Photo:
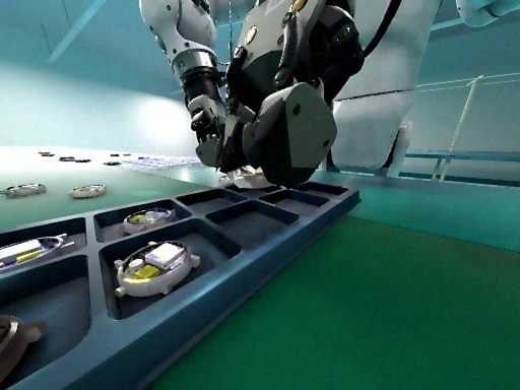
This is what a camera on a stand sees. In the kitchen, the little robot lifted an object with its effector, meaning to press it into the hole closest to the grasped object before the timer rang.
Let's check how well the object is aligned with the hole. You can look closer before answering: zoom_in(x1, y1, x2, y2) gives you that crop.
zoom_in(170, 150, 350, 330)
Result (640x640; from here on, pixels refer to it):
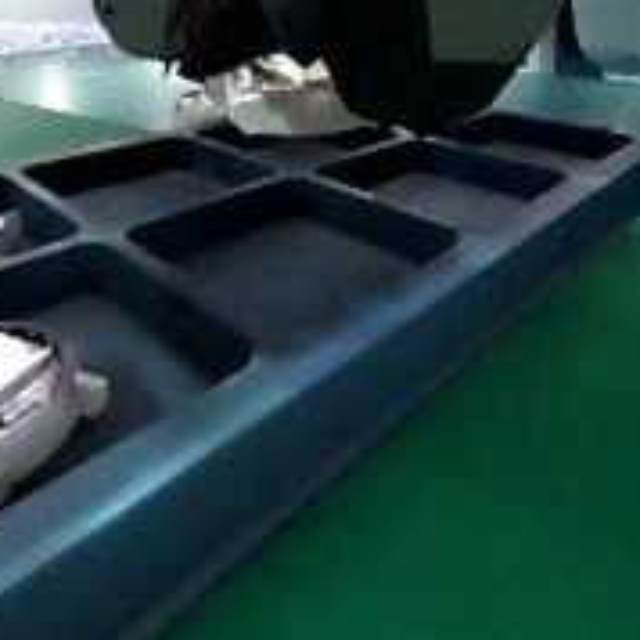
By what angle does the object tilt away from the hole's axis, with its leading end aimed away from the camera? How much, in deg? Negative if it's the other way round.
5.5
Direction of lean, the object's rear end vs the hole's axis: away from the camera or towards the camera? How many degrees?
5.5 degrees towards
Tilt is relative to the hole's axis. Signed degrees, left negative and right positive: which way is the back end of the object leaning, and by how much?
-6.6°
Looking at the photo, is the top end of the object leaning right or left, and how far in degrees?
Left, 6.6°
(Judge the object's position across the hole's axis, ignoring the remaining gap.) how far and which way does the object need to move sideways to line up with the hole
5 mm left
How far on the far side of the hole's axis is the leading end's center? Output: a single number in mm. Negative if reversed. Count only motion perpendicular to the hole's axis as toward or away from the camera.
-9
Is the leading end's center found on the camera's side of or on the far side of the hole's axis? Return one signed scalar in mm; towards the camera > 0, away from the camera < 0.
9
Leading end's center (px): [317, 108]
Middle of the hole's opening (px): [294, 233]
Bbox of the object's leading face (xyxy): [234, 84, 400, 139]
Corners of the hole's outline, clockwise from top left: [117, 232], [296, 175], [470, 235], [290, 339]
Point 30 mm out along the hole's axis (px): [294, 115]
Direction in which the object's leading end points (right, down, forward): [0.10, 0.92, 0.39]
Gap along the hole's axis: 34 mm
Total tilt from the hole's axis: 8.6 degrees
